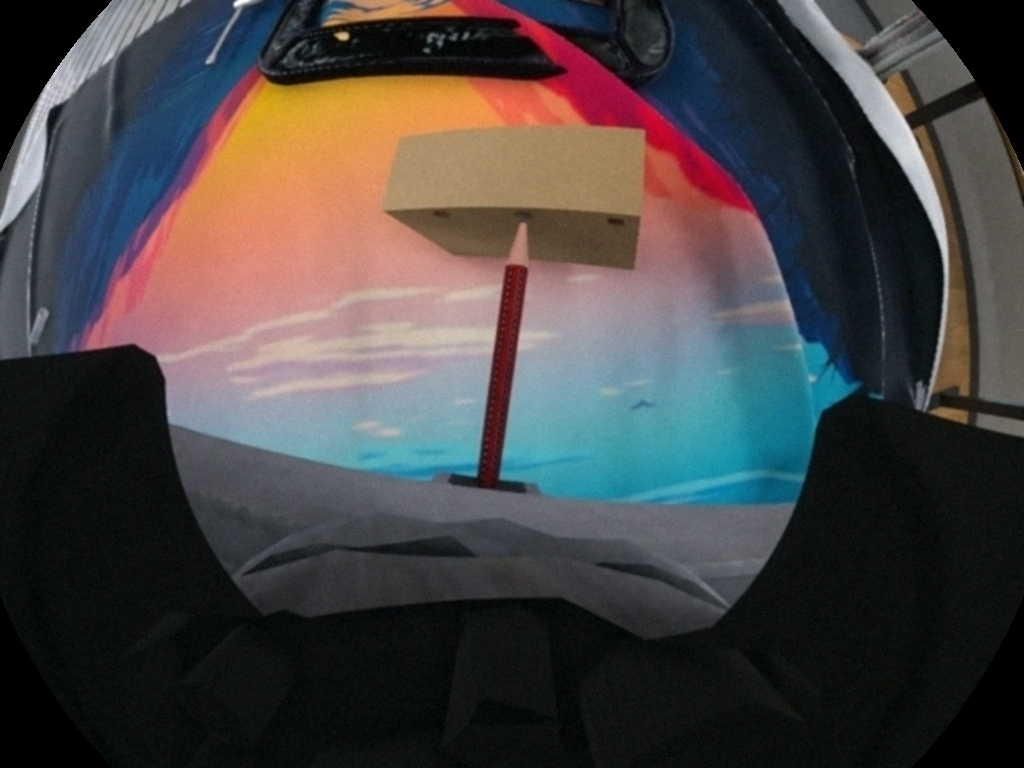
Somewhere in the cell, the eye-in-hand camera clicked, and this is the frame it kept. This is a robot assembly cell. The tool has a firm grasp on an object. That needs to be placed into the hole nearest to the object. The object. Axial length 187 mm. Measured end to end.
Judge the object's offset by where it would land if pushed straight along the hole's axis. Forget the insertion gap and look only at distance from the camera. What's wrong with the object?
Too close to the camera.
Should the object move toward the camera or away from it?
away
